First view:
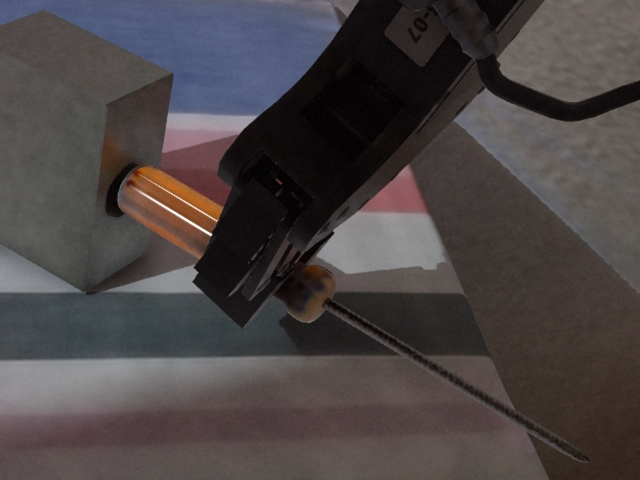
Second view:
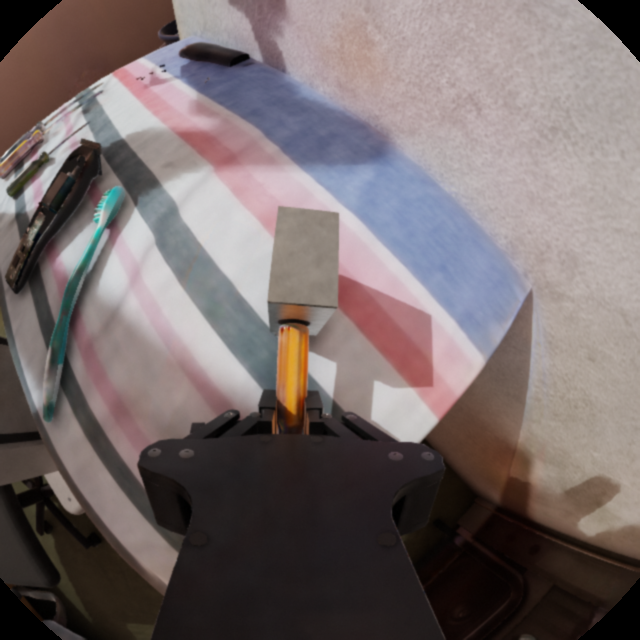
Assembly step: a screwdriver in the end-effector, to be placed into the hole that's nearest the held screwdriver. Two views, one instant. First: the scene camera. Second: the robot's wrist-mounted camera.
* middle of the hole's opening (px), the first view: (125, 190)
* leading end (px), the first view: (128, 183)
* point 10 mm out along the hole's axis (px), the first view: (154, 206)
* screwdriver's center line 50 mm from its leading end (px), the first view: (282, 276)
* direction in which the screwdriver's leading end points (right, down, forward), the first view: [-0.83, -0.49, 0.28]
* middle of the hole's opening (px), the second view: (294, 323)
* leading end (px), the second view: (294, 323)
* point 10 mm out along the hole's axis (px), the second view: (292, 343)
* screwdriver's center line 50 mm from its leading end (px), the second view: (290, 428)
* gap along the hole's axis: 1 mm
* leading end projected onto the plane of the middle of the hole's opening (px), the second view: (294, 321)
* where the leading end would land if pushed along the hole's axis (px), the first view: (126, 181)
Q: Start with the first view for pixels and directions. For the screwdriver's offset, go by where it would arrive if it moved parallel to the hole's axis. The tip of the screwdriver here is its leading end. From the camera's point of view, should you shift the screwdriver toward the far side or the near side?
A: The far side
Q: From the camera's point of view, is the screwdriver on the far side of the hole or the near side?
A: The near side
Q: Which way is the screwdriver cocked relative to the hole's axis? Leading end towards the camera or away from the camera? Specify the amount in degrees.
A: towards, 4 degrees
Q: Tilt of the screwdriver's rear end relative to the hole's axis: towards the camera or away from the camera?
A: away
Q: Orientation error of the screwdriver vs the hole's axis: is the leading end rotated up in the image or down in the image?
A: up
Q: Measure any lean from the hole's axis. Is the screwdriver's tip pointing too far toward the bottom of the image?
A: No
